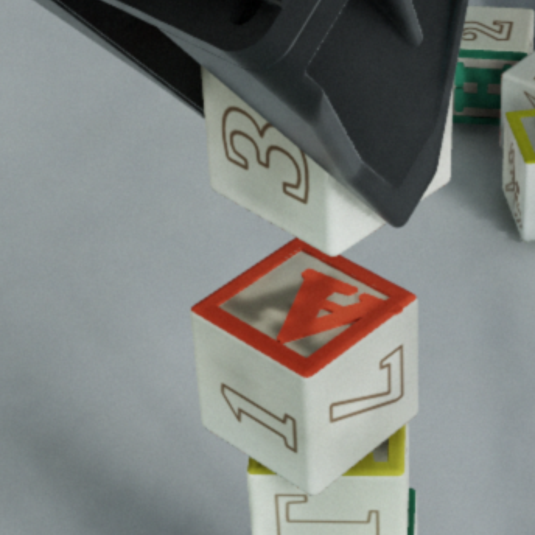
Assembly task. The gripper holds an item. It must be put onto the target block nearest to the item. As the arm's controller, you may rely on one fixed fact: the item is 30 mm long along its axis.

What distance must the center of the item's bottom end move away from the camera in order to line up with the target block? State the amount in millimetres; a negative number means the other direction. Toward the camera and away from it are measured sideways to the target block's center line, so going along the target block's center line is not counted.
+1.8

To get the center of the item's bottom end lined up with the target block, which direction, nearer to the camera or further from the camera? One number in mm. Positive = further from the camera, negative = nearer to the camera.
+1.8

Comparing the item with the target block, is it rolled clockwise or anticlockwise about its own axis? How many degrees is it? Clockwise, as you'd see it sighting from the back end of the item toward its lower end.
clockwise, 0.8°

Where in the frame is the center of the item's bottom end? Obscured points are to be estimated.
[330, 186]

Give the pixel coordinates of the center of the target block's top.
[304, 300]

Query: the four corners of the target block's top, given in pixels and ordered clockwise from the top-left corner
[185, 306], [301, 230], [422, 294], [307, 379]

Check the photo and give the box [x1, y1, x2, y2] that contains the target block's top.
[185, 230, 422, 379]

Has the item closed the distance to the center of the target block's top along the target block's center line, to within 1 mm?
no

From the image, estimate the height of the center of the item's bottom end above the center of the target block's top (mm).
26.3 mm
